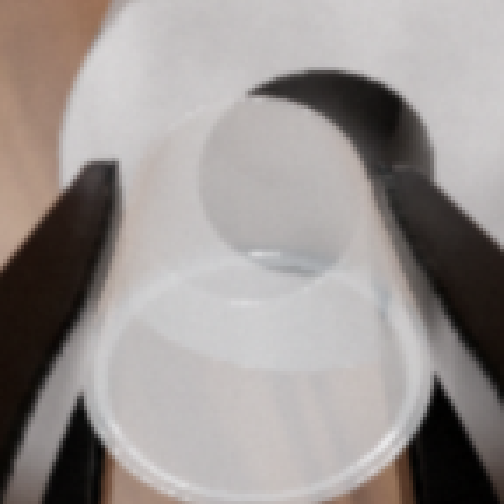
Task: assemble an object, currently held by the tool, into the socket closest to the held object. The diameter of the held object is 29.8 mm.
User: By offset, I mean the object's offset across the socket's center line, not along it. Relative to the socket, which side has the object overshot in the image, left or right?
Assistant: Left

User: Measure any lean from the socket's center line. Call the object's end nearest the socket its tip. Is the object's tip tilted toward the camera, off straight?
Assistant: No.
